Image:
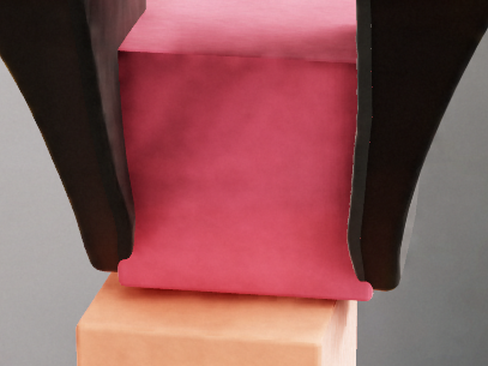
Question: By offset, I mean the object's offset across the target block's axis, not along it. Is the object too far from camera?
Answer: Yes
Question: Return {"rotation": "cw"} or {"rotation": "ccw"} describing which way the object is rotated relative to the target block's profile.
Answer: {"rotation": "ccw"}
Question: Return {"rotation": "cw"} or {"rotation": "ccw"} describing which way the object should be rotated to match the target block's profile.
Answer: {"rotation": "cw"}
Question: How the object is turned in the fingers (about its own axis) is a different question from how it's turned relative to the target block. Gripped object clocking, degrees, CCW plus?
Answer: +2°
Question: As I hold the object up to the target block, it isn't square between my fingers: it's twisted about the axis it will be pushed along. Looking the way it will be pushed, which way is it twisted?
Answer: Counterclockwise
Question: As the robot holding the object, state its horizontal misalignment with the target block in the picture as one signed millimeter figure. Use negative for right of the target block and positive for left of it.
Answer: -5.4 mm
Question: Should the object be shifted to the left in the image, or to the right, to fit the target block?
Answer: It should be shifted to the left.
